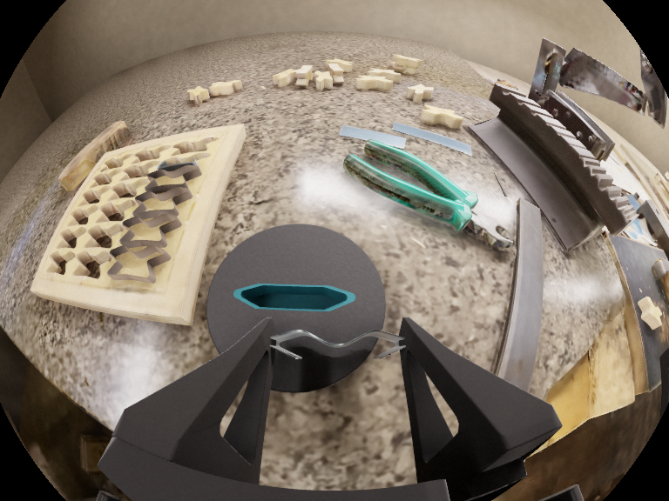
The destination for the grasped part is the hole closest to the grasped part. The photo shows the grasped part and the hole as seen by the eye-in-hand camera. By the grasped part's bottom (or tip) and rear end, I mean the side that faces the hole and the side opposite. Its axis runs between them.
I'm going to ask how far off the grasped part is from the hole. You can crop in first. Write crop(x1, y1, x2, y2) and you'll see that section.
crop(180, 170, 510, 500)
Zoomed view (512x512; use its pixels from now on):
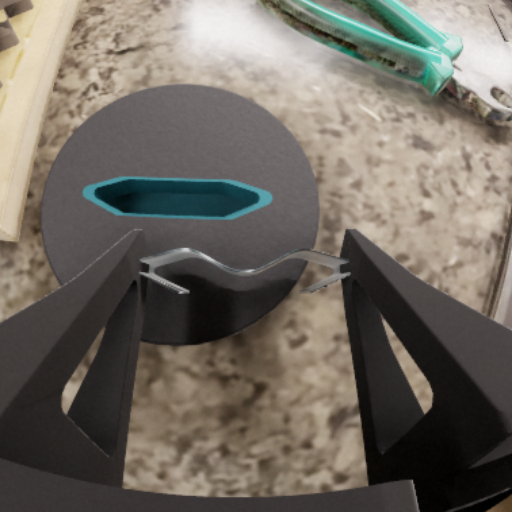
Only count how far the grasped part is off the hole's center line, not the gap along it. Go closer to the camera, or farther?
Farther.
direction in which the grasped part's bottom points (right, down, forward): [0.00, 0.41, 0.91]
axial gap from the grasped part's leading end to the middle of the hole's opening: 4.1 mm
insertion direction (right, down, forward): [-0.03, 0.54, 0.84]
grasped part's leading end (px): (244, 275)
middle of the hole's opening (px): (174, 197)
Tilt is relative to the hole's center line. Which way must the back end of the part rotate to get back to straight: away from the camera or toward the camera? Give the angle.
Away from the camera, 8°
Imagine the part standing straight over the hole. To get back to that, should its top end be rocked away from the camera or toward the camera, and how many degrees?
Away from the camera, 8 degrees.
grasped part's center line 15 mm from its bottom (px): (244, 273)
